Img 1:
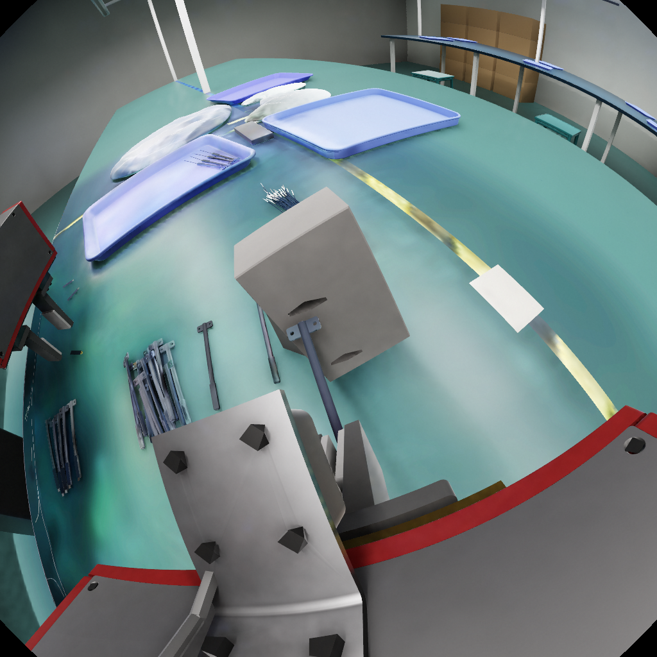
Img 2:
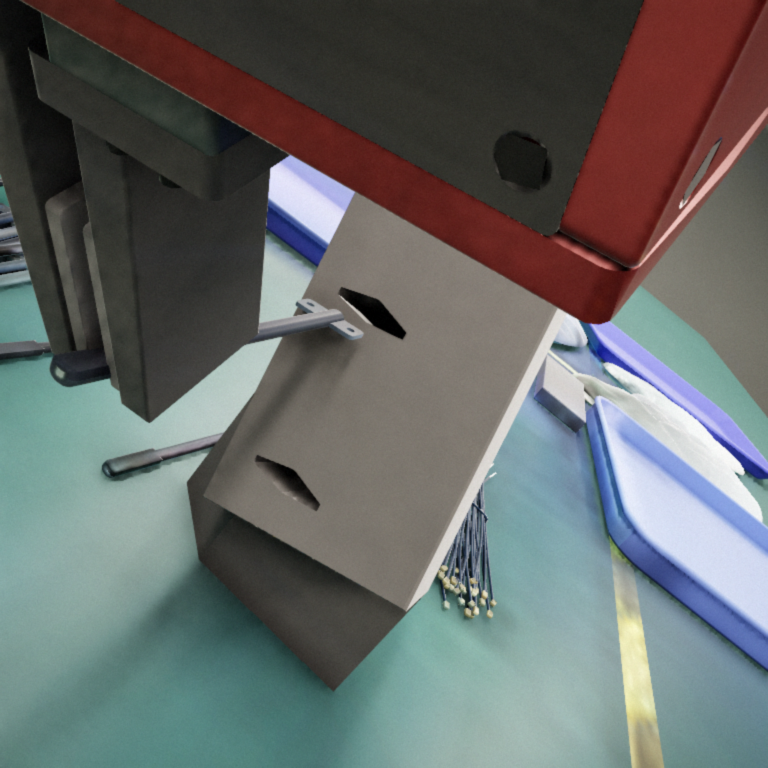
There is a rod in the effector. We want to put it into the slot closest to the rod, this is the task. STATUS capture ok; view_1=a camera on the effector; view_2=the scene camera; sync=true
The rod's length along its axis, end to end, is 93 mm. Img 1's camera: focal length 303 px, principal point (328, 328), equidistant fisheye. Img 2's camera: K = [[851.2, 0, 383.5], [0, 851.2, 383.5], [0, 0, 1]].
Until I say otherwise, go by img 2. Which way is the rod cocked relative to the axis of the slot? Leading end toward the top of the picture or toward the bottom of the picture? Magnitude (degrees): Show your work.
Leading end at (336, 316)
50 mm back along its center line: (221, 339)
If it were straight, that would be at (273, 272)
The difference has a component of 62.4 px toward the bottom of the picture
At about 4.86 px/mm, that's 62.4 / 4.86 = 12.8 mm
Its tail end leans asin(12.8 / 50) = 15° that way, so its leading end points toward the top of the picture
Answer: Up, 15 degrees
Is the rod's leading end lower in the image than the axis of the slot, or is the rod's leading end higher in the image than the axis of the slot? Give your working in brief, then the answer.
Leading end at (336, 316), slot at (372, 311)
Gap along the axis ≈ 2.4 mm
Pushed straight in, it lands at (339, 318)
Its miss has a component of 5.6 px toward the bottom of the picture
Scale that way ≈ 3.81 px/mm
Offset = 5.6 / 3.81 = 1.5 mm
Answer: Lower
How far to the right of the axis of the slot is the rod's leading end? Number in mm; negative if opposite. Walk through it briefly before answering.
Leading end at (336, 316), slot at (372, 311)
Gap along the axis ≈ 2.4 mm
Pushed straight in, it lands at (339, 318)
Its miss has a component of 33.5 px left
Scale that way ≈ 3.76 px/mm
Offset = 33.5 / 3.76 = 8.9 mm
Answer: -8.9
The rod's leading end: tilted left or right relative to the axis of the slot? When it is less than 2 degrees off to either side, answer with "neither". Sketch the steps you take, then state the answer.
Leading end at (336, 316)
50 mm back along its center line: (221, 339)
If it were straight, that would be at (273, 272)
The difference has a component of 57.2 px left
At about 4.68 px/mm, that's 57.2 / 4.68 = 12.2 mm
Its tail end leans asin(12.2 / 50) = 14° that way, so its leading end points right
Answer: Right
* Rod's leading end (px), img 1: (301, 322)
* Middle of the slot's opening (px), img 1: (307, 306)
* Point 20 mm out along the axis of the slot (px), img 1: (316, 331)
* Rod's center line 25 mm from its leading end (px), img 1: (315, 365)
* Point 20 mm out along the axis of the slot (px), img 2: (354, 295)
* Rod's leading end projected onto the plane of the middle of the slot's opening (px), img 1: (300, 319)
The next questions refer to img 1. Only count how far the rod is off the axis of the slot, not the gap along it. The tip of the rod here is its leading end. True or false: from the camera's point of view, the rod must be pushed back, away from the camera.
False
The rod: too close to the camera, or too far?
Too far
